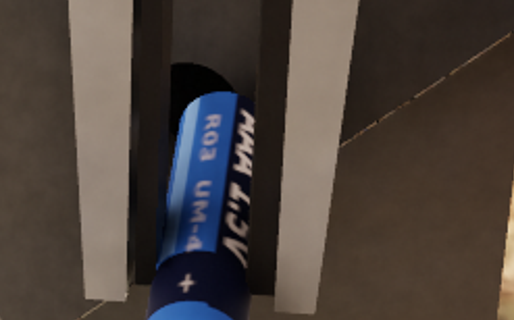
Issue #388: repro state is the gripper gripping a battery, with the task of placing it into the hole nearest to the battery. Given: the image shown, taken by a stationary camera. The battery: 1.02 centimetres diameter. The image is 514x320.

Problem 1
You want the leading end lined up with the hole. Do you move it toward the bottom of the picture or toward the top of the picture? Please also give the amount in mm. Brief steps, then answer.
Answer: Leading end at (225, 125), hole at (185, 120)
Gap along the axis ≈ 2.3 mm
Pushed straight in, it lands at (227, 122)
Its miss has a component of 2.5 px toward the bottom of the picture
Scale that way ≈ 8.75 px/mm
Offset = 2.5 / 8.75 = 0.3 mm
So: Up, 0.3 mm
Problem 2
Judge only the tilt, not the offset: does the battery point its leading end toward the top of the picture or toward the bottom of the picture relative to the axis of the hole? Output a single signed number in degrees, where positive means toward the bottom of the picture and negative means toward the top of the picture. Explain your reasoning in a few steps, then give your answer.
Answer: Leading end at (225, 125)
30 mm back along its center line: (201, 291)
If it were straight, that would be at (203, 165)
The difference has a component of 131.2 px toward the bottom of the picture
At about 9.93 px/mm, that's 131.2 / 9.93 = 13.2 mm
Its tail end leans asin(13.2 / 30) = 26° that way, so its leading end points toward the top of the picture
So: -26
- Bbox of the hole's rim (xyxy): [127, 62, 242, 177]
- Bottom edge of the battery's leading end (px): (227, 162)
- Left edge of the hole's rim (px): (127, 119)
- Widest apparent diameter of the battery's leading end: 91 px
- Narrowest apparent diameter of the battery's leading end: 75 px
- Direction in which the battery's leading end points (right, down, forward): [0.06, -0.56, 0.83]
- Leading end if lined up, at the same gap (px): (183, 122)
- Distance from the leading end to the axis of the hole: 4.8 mm
